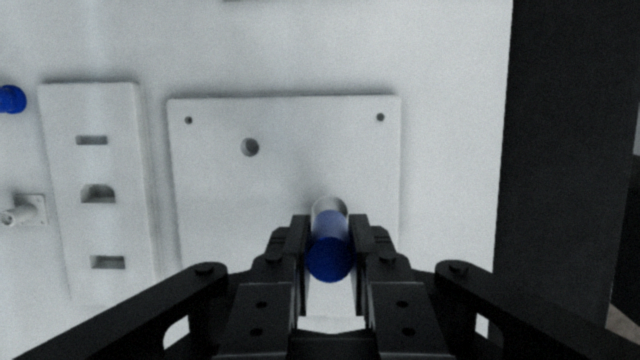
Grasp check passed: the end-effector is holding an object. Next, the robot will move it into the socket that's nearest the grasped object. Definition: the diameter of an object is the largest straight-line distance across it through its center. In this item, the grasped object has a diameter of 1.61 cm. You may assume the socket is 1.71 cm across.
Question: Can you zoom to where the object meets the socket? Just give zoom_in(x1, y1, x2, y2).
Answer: zoom_in(270, 170, 400, 300)
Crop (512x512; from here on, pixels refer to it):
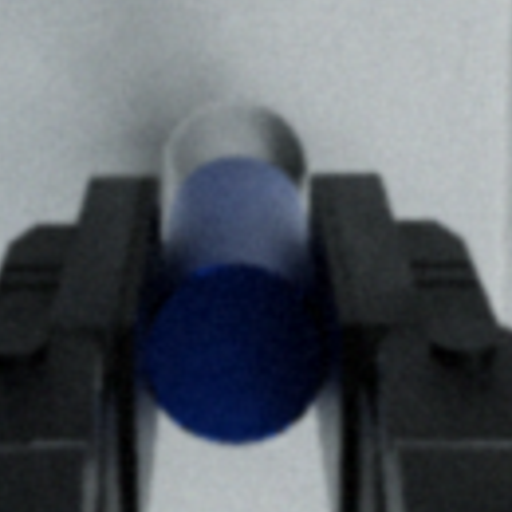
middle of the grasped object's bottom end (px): (237, 222)
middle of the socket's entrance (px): (234, 169)
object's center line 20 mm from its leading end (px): (236, 267)
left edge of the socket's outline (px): (165, 153)
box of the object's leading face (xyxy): [168, 155, 306, 289]
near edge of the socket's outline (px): (249, 102)
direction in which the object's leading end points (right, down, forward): [0.03, -0.12, 0.99]
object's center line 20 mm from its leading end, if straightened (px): (224, 284)
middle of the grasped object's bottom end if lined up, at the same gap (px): (228, 194)
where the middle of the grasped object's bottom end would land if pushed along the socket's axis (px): (242, 196)
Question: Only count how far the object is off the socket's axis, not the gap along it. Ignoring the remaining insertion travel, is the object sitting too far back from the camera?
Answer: Yes.
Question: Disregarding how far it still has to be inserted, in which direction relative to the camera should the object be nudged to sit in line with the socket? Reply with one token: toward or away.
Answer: toward
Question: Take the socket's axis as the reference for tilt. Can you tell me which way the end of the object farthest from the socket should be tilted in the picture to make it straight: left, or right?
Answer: Left
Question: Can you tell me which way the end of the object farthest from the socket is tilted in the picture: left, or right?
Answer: Right
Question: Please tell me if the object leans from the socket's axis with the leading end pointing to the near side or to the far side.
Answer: far side
